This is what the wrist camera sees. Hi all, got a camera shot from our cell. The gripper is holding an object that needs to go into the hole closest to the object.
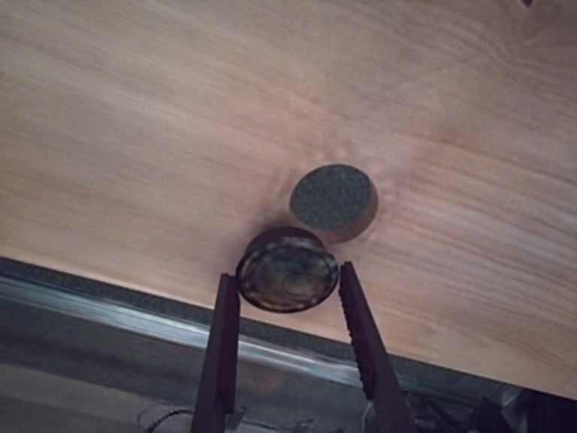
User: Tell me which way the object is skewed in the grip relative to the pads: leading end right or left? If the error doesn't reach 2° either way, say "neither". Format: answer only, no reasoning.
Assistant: neither
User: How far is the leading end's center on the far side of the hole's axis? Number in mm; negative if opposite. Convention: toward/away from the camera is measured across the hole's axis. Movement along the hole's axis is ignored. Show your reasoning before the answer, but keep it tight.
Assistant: Leading end at [285, 260], hole at [333, 207]
Gap along the axis ≈ 10.1 mm
Pushed straight in, it lands at [284, 249]
Its miss has a component of 32.4 px to the far side
Scale that way ≈ 1.68 px/mm
Offset = 32.4 / 1.68 = 19.3 mm
Answer: 19.3
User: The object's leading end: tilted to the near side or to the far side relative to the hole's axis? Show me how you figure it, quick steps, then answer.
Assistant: If it were straight, the object would be seen about 35° from end-on
It's seen about 41° from end-on
Its tail end leans 41 - 35 = 6° to the far side, so its leading end points to the near side
Answer: near side
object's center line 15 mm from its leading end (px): [287, 281]
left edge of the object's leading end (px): [244, 267]
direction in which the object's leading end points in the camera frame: [-0.06, -0.56, 0.82]
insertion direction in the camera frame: [-0.04, -0.47, 0.88]
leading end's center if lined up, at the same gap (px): [337, 216]
